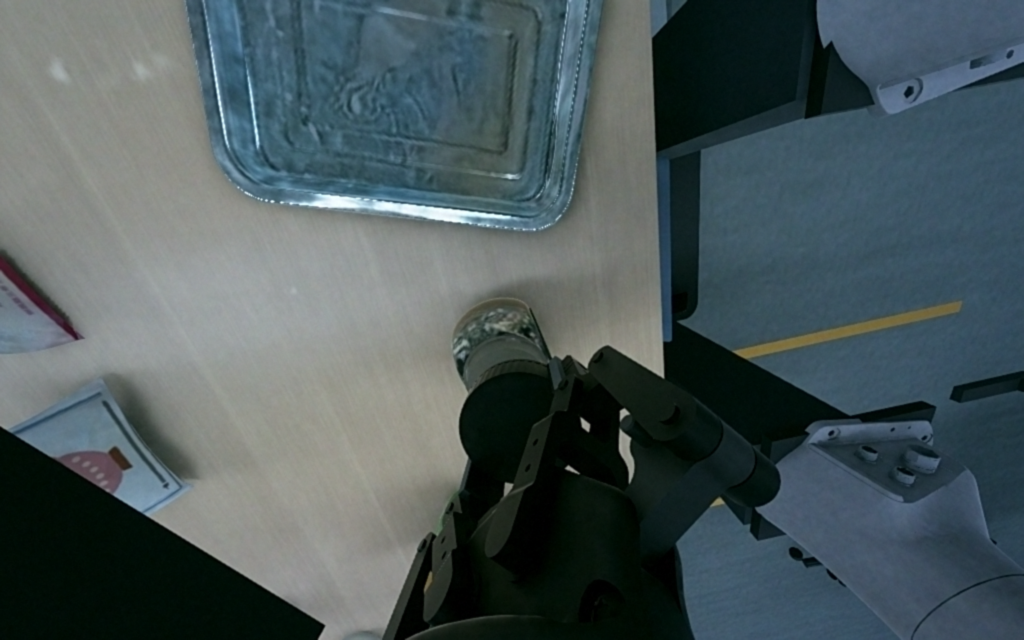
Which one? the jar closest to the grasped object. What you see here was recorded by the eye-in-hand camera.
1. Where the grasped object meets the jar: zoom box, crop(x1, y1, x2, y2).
crop(430, 290, 610, 470)
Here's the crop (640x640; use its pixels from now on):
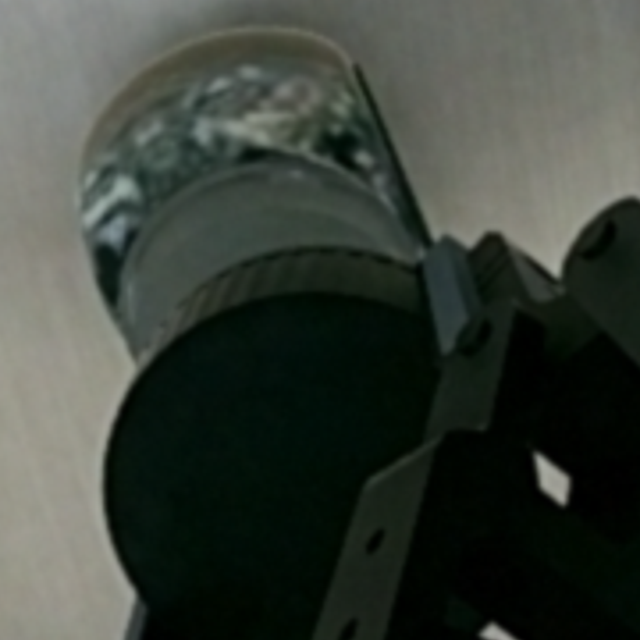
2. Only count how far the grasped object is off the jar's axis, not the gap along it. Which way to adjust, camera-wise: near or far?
Far.
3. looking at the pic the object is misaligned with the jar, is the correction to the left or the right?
to the left
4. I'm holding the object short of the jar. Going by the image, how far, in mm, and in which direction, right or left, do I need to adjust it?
6 mm, left
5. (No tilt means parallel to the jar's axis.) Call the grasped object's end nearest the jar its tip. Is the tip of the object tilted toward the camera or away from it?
away
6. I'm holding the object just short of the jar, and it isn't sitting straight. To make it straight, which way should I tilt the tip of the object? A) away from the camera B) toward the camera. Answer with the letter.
B
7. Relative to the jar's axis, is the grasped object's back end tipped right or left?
left
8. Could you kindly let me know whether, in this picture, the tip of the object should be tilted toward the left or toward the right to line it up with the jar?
The tip should be tilted toward the left.
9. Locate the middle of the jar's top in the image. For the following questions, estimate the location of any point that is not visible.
(276, 338)
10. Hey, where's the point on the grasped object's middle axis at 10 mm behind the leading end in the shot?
(322, 465)
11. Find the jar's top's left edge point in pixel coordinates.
(133, 363)
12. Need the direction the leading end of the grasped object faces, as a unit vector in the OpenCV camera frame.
[0.07, -0.19, 0.98]
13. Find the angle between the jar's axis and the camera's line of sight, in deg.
32
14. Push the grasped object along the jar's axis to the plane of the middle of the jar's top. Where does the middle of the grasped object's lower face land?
(303, 319)
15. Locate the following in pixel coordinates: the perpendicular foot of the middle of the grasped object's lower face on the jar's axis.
(293, 455)
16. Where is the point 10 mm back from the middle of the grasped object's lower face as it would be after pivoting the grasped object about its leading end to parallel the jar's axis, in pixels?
(332, 473)
